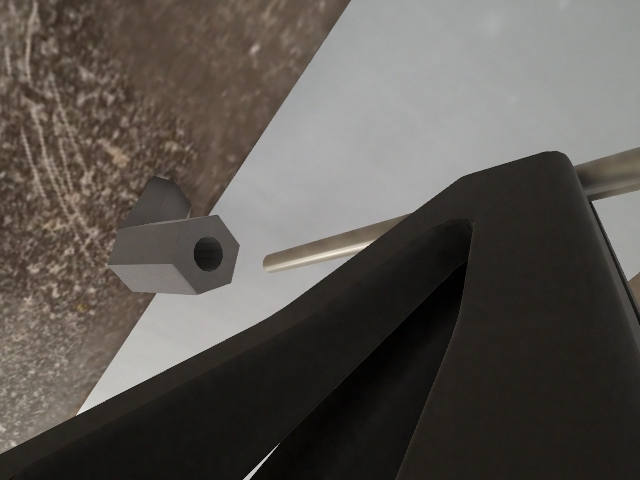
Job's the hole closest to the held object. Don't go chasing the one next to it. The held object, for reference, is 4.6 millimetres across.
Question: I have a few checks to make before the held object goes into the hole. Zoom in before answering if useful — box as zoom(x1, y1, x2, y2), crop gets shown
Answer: zoom(100, 120, 410, 430)
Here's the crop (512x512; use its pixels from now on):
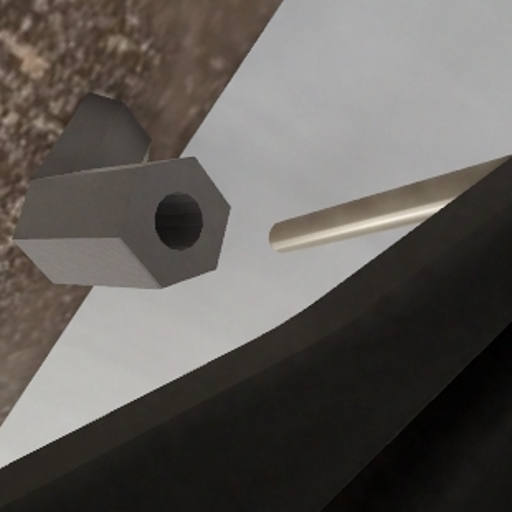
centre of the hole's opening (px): [179, 221]
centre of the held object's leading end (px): [279, 238]
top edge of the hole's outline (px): [179, 191]
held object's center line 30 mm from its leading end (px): [428, 200]
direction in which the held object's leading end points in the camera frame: [-0.64, 0.18, 0.75]
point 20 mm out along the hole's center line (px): [261, 218]
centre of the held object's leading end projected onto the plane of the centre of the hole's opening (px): [166, 240]

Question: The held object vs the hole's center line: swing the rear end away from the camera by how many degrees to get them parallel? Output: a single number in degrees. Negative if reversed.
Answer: 11

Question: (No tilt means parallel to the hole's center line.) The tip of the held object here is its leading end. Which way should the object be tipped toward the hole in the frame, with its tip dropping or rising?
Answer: rising

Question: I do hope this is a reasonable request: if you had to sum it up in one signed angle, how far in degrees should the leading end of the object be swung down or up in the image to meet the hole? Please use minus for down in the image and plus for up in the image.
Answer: +8°

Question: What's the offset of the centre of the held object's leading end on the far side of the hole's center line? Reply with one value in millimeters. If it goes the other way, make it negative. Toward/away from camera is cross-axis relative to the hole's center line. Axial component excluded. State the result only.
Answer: -2.7

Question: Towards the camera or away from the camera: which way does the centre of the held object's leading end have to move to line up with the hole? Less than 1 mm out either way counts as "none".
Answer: away

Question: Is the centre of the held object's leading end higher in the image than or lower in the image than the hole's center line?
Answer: lower

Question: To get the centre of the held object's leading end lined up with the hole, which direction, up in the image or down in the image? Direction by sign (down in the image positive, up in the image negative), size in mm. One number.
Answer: -3.1
